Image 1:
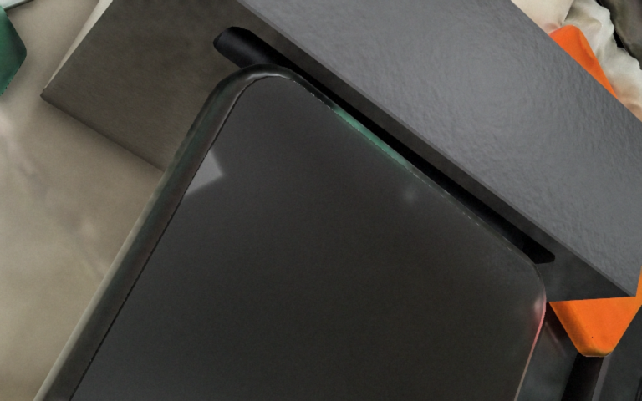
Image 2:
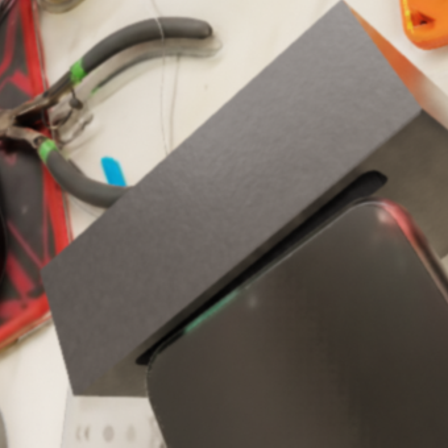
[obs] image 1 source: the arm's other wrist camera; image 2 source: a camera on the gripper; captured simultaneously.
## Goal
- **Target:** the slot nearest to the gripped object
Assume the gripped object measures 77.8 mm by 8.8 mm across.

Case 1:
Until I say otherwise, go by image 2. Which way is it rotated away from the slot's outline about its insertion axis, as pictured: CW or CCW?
CW
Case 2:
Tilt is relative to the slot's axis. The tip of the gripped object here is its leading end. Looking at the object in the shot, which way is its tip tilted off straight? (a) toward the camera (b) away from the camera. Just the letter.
a
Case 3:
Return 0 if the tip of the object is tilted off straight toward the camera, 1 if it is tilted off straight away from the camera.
0
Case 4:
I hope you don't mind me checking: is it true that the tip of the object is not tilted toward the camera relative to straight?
No
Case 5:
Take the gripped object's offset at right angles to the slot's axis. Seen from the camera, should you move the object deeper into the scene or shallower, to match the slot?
Deeper
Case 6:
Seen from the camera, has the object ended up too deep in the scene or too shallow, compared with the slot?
Too shallow
